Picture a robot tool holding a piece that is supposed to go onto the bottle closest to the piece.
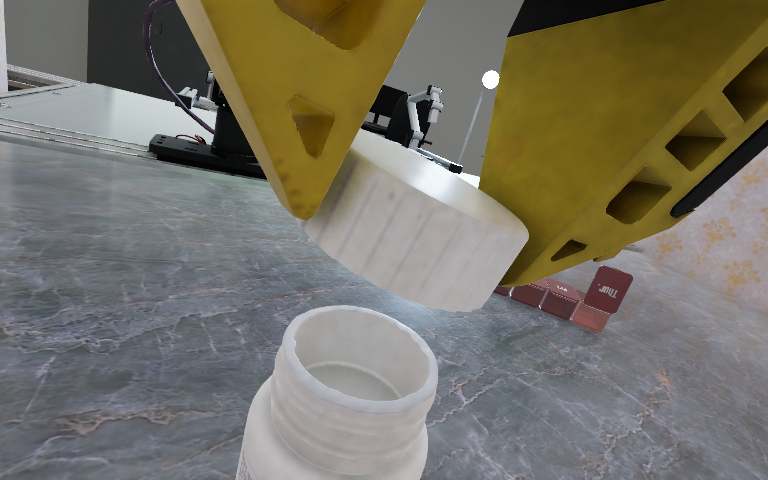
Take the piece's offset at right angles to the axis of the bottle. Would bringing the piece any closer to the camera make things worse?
Yes
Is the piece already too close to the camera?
Yes
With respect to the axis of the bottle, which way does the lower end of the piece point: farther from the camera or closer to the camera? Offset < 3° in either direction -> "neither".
neither
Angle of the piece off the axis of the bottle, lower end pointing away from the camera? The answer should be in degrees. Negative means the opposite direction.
1.4
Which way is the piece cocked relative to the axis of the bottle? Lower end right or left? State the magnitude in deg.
10.9° left
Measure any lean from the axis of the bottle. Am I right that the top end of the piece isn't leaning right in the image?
No
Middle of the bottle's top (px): [363, 347]
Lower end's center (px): [392, 240]
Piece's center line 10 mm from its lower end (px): [417, 196]
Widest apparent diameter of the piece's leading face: 221 px
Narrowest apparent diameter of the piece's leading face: 76 px
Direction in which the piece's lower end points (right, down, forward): [-0.45, 0.83, 0.34]
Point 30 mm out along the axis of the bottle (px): [402, 224]
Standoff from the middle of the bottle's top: 0.0271 m
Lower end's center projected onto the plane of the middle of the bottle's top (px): [357, 352]
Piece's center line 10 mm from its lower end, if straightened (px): [407, 192]
